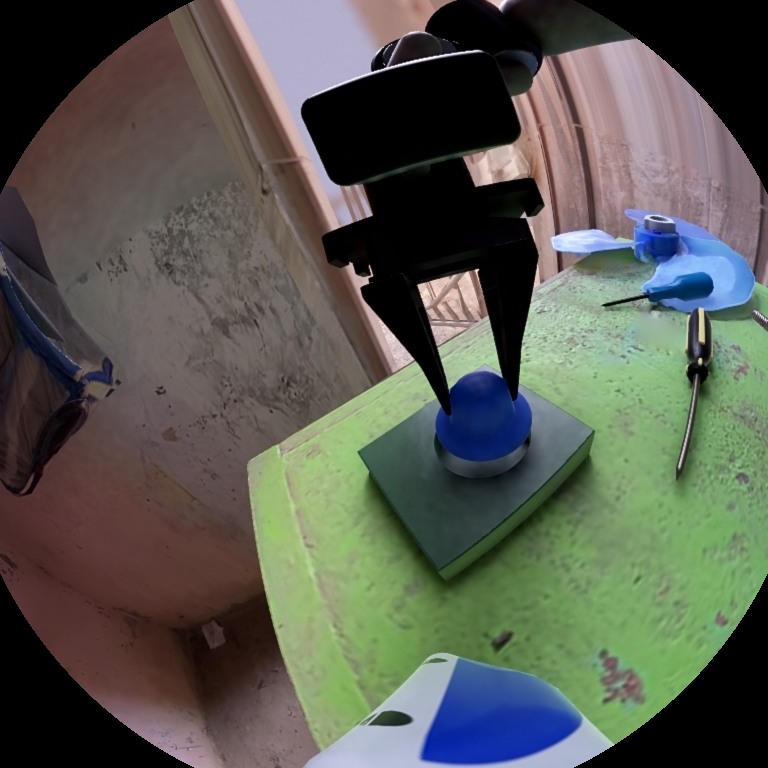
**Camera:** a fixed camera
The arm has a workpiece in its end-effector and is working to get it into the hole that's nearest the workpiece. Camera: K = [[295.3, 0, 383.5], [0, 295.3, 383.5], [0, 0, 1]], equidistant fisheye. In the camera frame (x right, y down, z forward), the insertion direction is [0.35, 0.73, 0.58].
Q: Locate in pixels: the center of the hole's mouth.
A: (481, 434)
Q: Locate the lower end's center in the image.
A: (483, 420)
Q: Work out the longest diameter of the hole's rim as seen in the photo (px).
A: 98
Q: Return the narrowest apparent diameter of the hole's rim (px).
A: 77
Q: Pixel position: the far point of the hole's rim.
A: (475, 400)
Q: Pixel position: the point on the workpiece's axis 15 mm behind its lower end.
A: (480, 402)
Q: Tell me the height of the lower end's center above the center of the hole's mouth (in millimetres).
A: 13
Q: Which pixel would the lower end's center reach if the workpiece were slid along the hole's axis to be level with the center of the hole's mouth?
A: (486, 434)
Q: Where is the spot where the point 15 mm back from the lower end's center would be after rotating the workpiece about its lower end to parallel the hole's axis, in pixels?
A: (480, 402)
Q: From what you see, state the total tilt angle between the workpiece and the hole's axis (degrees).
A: 1
